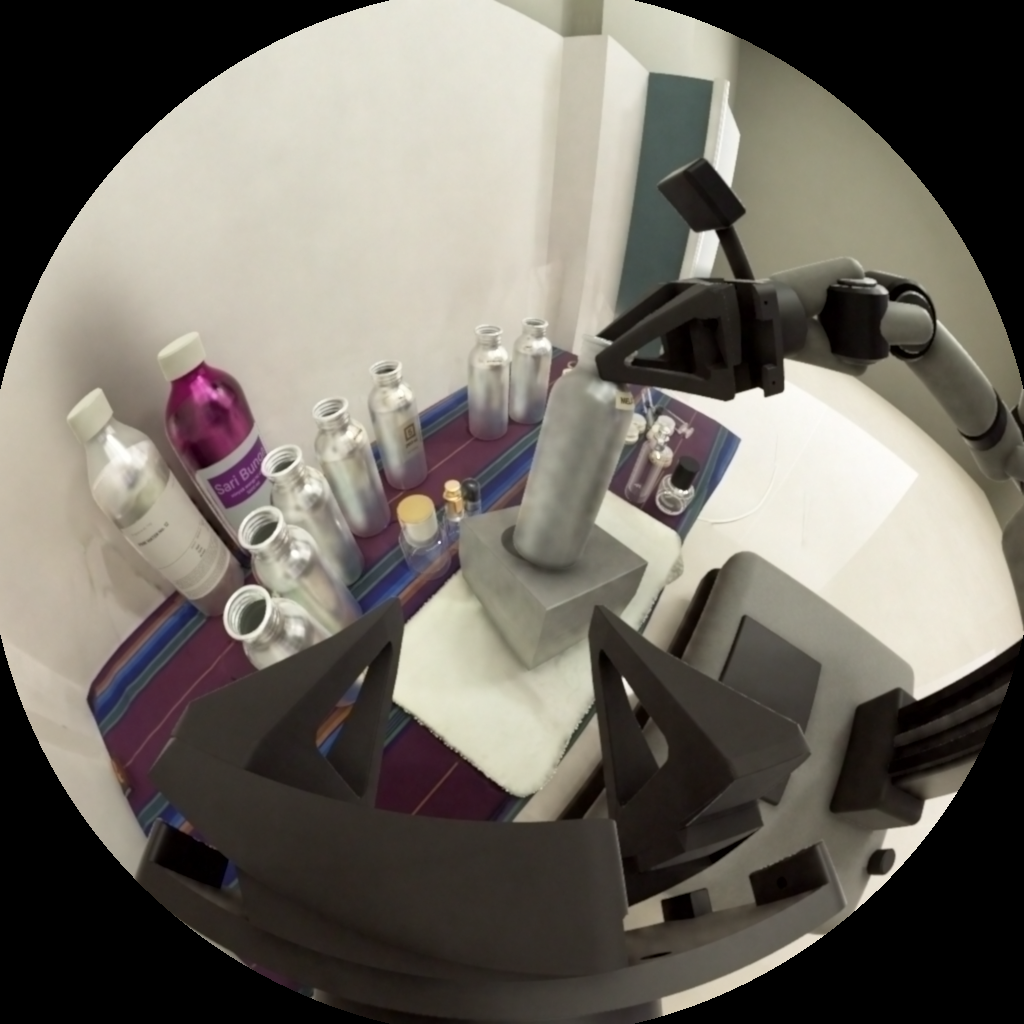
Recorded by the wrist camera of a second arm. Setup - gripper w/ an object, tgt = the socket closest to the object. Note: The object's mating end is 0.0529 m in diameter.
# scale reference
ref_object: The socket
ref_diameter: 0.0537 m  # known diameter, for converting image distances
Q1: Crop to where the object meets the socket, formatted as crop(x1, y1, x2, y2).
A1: crop(330, 240, 780, 690)
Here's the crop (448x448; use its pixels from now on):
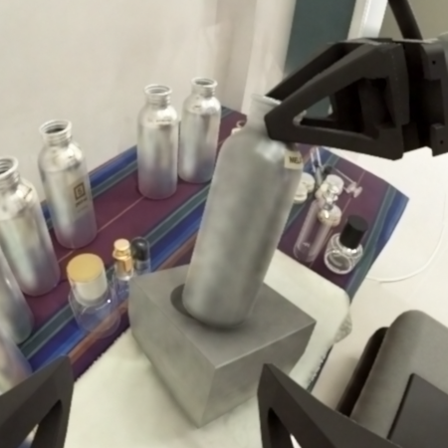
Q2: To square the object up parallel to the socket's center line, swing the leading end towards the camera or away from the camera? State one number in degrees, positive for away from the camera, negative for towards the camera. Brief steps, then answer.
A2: If it were straight, the object would be seen about 56° from end-on
It's seen about 55° from end-on
Its tail end leans 56 - 55 = 1° towards the camera, so its leading end points away from the camera
Answer: -1
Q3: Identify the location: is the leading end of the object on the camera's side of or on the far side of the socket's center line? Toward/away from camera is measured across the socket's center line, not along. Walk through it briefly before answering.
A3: Leading end at [216, 305], socket at [204, 300]
Gap along the axis ≈ 4.3 mm
Pushed straight in, it lands at [215, 309]
Its miss has a component of 7.4 px towards the camera
Scale that way ≈ 0.74 px/mm
Offset = 7.4 / 0.74 = 10.0 mm
Answer: camera's side
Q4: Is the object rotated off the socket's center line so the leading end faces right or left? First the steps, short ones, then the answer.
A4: Leading end at [216, 305]
50 mm back along its center line: [235, 248]
If it were straight, that would be at [227, 245]
The difference has a component of 7.7 px right
At about 1.47 px/mm, that's 7.7 / 1.47 = 5.2 mm
Its tail end leans asin(5.2 / 50) = 6° that way, so its leading end points left
Answer: left
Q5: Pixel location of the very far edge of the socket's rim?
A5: [208, 282]
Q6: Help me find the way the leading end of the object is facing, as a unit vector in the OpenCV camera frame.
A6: [-0.21, 0.82, 0.52]
